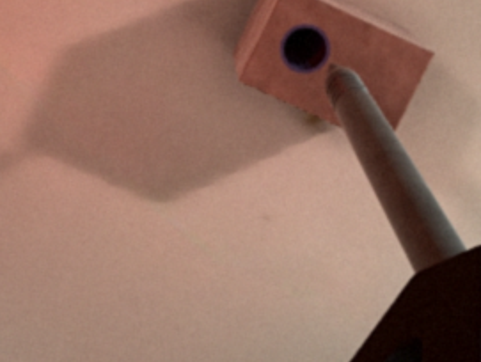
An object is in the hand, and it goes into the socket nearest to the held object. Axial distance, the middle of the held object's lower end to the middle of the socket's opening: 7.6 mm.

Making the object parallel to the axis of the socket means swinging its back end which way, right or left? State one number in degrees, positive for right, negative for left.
-1
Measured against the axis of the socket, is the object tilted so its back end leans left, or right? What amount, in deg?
Right, 1 degree
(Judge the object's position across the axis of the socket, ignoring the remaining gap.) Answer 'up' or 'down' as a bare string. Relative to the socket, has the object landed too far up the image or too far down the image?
down
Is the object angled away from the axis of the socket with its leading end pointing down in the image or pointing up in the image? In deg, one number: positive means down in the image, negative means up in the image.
-4
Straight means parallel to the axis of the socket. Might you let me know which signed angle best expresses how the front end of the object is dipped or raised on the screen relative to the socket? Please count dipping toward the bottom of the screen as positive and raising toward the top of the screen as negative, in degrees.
-4°
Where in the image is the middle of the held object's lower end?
(330, 64)
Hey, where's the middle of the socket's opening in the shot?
(305, 48)
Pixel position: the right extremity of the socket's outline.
(326, 48)
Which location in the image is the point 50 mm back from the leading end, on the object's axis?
(372, 139)
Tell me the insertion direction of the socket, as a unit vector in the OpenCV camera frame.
[-0.04, -0.15, 0.99]
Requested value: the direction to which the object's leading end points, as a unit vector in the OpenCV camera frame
[-0.06, -0.22, 0.97]
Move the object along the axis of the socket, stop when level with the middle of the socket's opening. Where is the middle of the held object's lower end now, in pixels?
(326, 57)
